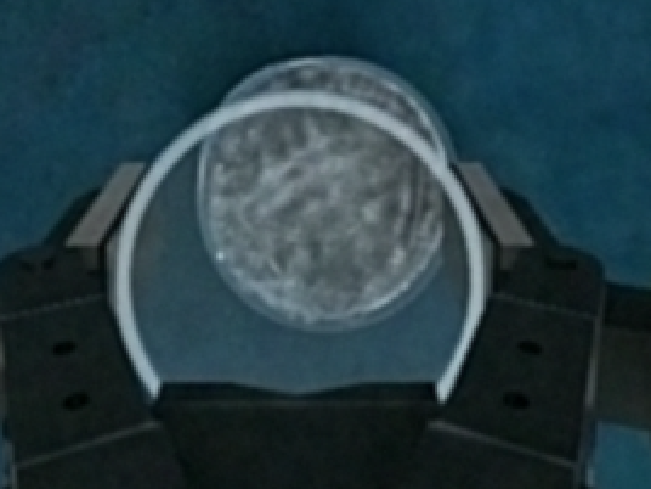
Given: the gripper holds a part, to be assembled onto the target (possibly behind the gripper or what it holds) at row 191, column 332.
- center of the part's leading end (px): (300, 264)
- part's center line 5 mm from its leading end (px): (300, 274)
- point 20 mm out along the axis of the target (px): (349, 208)
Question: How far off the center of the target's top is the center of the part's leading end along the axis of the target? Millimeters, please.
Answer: Can't tell exactly when looking along the axis: probably 27 to 45 mm. A look from the side would settle it.
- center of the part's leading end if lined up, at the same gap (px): (364, 221)
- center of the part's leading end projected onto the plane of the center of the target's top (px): (281, 225)
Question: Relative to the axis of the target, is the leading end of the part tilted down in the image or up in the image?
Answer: up
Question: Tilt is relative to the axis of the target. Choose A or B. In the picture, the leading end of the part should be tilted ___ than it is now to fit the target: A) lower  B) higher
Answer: A
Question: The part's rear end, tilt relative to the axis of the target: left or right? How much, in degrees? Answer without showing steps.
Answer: left, 8 degrees
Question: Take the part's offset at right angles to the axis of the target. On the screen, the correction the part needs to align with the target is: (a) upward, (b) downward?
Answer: (a) upward
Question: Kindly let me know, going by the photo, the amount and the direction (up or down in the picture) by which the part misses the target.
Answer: Down, 7 mm
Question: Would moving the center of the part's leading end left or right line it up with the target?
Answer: right
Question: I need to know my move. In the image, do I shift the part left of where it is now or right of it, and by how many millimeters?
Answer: Right of it, 11 mm
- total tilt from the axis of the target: 9 degrees
